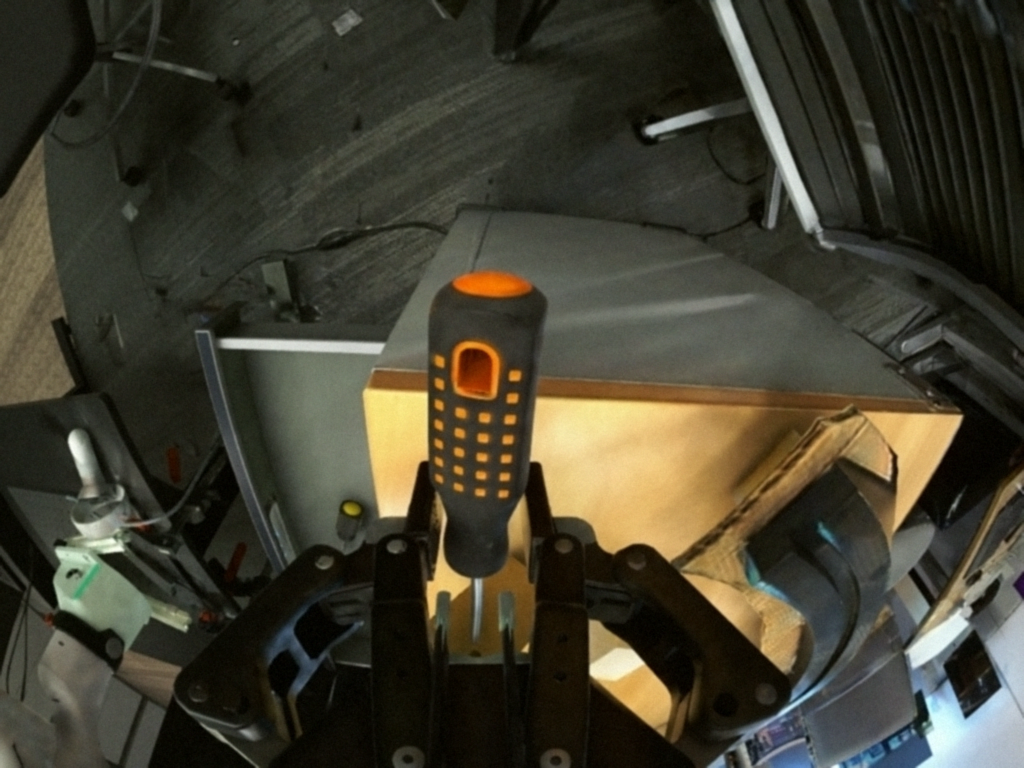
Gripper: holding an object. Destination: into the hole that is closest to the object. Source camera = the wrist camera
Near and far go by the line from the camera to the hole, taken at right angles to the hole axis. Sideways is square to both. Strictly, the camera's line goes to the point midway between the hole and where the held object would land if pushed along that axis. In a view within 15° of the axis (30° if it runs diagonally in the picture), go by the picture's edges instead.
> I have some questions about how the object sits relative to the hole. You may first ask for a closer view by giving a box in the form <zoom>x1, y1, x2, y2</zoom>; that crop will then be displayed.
<zoom>430, 610, 530, 710</zoom>
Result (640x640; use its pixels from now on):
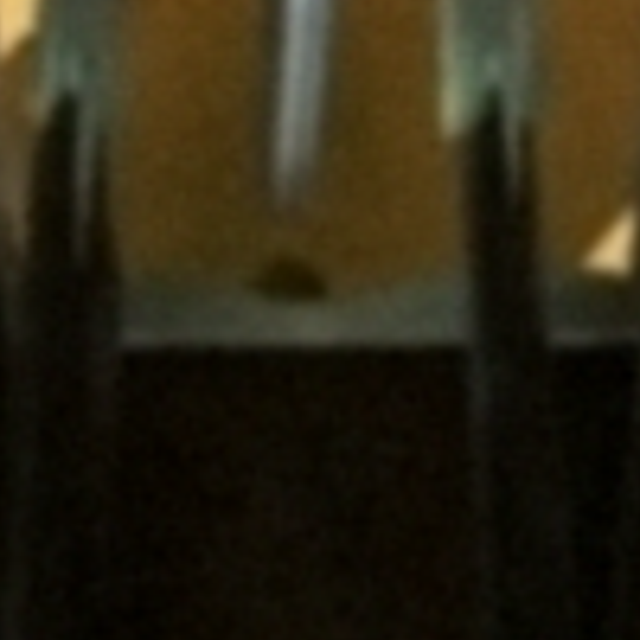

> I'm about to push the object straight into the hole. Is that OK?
No. Swing the object's rear end 16 degrees right and 12 degrees farther from the camera, pivoting on its leading end. Move the object 4.7 mm right and 3.6 mm closer to the camera. Then push it straight in.
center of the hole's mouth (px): [290, 291]
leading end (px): [281, 215]
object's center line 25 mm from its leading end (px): [286, 60]
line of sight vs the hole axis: 33 degrees
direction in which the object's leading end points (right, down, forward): [-0.08, 0.87, 0.48]
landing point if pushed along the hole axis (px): [271, 225]
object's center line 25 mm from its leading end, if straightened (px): [409, 74]
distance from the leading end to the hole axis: 5.9 mm
